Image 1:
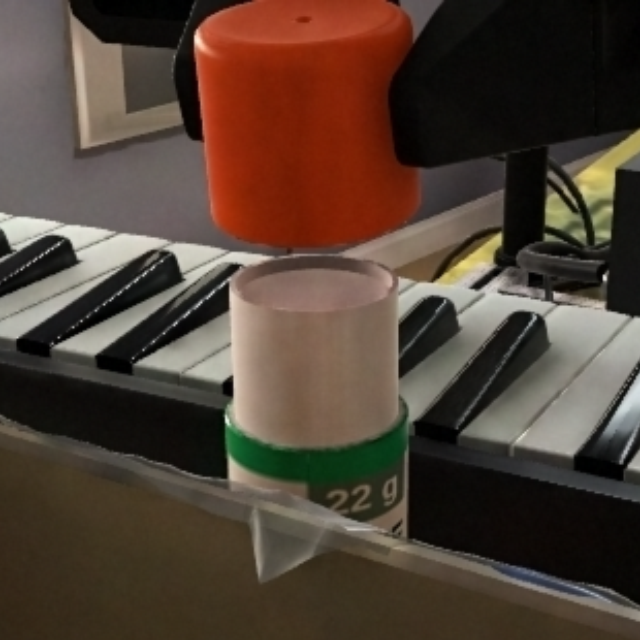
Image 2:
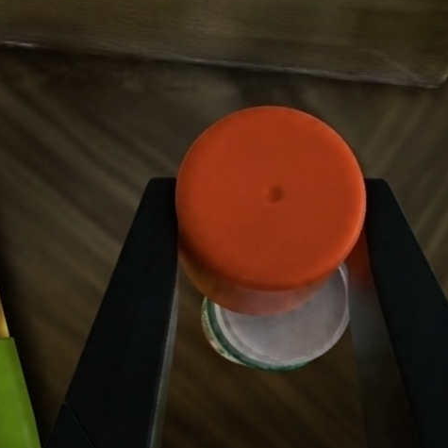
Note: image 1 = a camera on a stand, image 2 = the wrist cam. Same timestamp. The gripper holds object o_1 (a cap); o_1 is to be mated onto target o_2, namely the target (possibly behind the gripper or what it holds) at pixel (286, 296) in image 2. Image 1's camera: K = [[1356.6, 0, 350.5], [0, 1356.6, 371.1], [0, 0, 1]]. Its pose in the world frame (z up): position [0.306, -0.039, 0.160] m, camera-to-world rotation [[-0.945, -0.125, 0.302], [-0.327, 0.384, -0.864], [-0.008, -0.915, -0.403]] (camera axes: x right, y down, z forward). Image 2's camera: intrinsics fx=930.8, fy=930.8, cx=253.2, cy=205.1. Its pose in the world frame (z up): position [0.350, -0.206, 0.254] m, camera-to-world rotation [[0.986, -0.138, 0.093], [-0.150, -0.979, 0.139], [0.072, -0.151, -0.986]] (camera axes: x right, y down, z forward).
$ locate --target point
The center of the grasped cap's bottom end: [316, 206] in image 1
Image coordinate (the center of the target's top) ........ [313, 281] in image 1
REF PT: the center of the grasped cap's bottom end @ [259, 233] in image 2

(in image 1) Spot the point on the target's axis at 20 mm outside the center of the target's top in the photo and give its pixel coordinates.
[310, 135]

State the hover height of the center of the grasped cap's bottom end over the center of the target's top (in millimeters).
13.7

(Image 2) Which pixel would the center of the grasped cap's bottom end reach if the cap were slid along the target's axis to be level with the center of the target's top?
[253, 243]

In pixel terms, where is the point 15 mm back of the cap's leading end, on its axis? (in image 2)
[267, 209]

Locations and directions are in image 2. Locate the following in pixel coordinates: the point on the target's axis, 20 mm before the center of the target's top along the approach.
[300, 288]

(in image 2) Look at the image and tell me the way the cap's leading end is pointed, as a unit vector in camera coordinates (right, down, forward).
[-0.07, 0.26, 0.96]

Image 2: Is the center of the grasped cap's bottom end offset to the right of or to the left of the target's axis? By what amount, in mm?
5.6 mm left

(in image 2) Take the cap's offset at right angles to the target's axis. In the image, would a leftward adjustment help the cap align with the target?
No

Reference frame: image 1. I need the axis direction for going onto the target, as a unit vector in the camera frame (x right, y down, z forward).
[0.01, 0.91, 0.40]

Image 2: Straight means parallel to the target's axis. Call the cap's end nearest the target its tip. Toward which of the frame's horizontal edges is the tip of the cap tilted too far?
Toward the bottom edge

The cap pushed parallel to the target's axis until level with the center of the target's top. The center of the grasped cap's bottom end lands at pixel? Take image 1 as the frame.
[318, 309]

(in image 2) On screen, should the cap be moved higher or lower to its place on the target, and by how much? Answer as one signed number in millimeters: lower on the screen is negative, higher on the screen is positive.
-8.9 mm

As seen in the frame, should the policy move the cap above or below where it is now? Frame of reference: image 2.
Below
